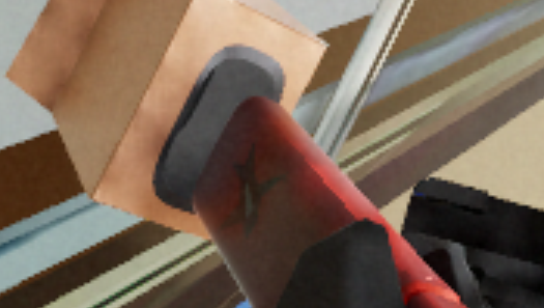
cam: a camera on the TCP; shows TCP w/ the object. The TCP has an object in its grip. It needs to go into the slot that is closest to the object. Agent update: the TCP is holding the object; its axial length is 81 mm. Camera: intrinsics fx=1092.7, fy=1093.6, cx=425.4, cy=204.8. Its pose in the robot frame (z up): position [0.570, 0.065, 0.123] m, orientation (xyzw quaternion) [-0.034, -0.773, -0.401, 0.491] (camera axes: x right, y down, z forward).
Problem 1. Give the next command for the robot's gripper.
Move the object 2.1 mm left and 4.1 mm up in the image. Then guide it straight in.
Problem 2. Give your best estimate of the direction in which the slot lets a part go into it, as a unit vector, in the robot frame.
[-0.55, 0.39, -0.74]
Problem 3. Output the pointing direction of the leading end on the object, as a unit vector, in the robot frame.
[-0.56, 0.39, -0.73]
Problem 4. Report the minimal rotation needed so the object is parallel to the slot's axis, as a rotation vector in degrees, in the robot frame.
[0, 0, 0]
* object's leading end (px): (236, 155)
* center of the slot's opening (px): (219, 131)
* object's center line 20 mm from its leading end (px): (272, 205)
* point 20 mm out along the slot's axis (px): (255, 177)
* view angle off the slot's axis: 26°
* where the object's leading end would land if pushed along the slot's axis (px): (233, 151)
